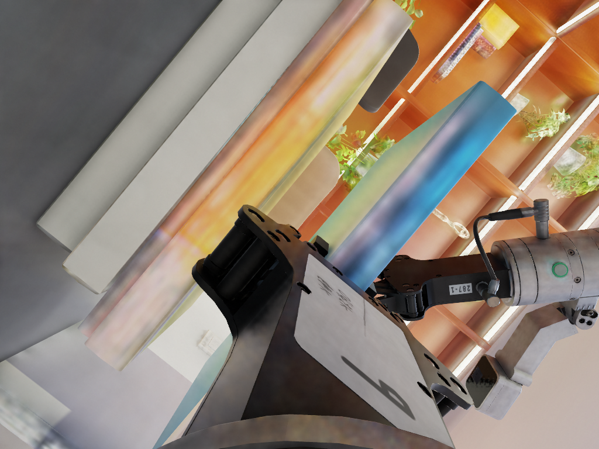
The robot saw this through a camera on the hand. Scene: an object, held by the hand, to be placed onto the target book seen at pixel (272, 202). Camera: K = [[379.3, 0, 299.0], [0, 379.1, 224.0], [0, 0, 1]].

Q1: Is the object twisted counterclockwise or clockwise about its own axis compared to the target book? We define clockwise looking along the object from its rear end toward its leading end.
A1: counterclockwise
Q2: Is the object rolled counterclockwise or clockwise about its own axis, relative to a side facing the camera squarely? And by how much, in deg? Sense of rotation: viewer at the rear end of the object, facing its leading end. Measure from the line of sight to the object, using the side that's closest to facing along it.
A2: counterclockwise, 5 deg
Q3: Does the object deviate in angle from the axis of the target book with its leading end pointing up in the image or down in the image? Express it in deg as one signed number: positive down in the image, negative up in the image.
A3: -1
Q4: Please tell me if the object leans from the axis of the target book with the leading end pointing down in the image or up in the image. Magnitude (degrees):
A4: up, 1 deg
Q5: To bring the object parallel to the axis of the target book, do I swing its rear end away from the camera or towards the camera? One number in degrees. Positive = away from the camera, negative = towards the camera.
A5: +1
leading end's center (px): (295, 270)
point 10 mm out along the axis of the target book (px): (284, 212)
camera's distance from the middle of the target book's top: 24.8 cm
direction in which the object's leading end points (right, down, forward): [-0.76, -0.65, -0.02]
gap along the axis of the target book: 38.4 mm
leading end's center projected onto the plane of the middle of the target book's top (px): (247, 230)
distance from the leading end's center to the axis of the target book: 27.0 mm
